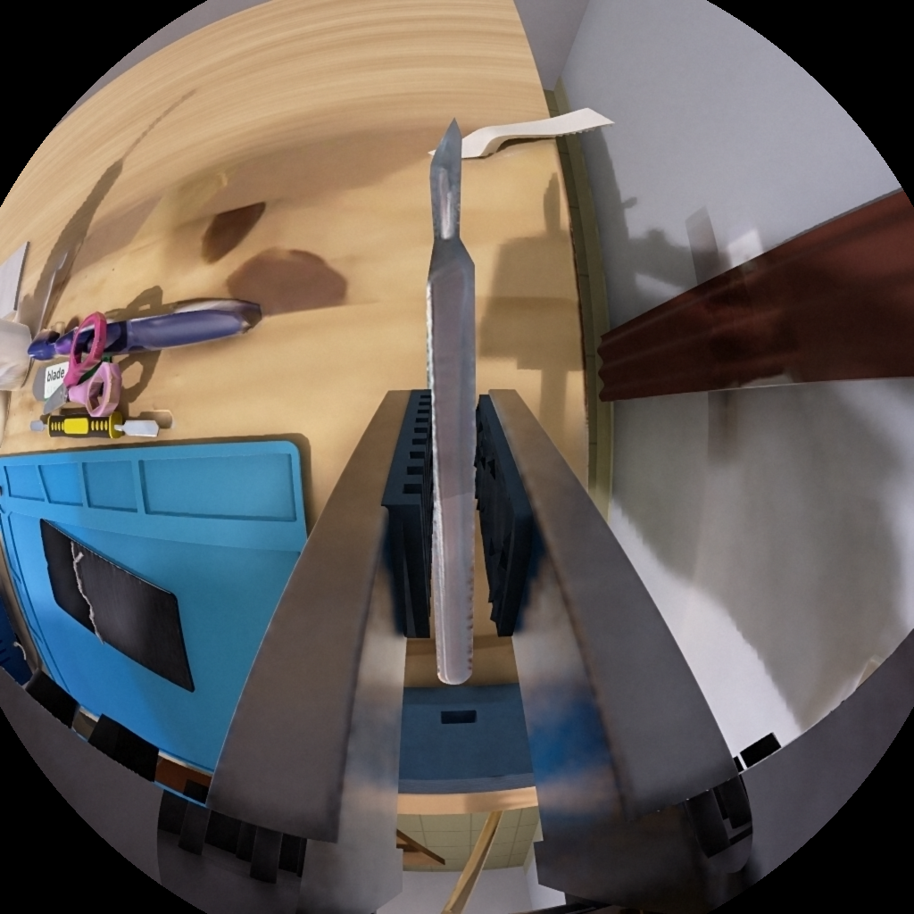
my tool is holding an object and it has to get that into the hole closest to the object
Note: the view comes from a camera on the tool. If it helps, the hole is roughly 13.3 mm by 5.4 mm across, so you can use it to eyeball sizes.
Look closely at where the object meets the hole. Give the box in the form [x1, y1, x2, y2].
[330, 570, 530, 770]
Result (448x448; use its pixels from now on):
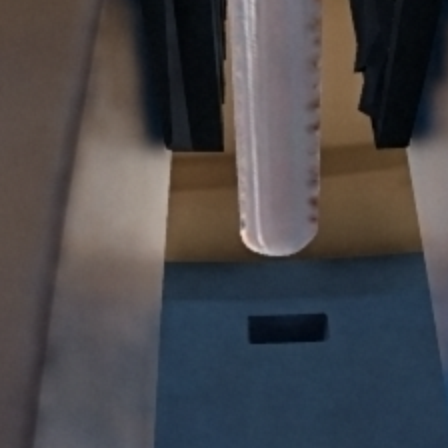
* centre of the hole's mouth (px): (287, 328)
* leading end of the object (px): (276, 252)
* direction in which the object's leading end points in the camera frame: [0.01, 0.98, 0.20]
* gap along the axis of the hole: 32.0 mm
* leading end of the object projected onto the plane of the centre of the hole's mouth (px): (278, 337)

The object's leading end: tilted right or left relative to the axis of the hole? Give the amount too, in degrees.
0 degrees

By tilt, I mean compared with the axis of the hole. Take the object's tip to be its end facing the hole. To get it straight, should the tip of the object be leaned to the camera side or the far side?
Lean it 14° to the far side.

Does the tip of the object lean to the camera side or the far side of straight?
It leans to the camera side, by 14°.

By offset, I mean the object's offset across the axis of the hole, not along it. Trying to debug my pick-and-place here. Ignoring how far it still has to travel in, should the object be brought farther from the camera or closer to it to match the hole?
Farther

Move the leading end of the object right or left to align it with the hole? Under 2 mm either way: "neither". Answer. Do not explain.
neither

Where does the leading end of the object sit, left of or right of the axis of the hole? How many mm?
left, 1.5 mm
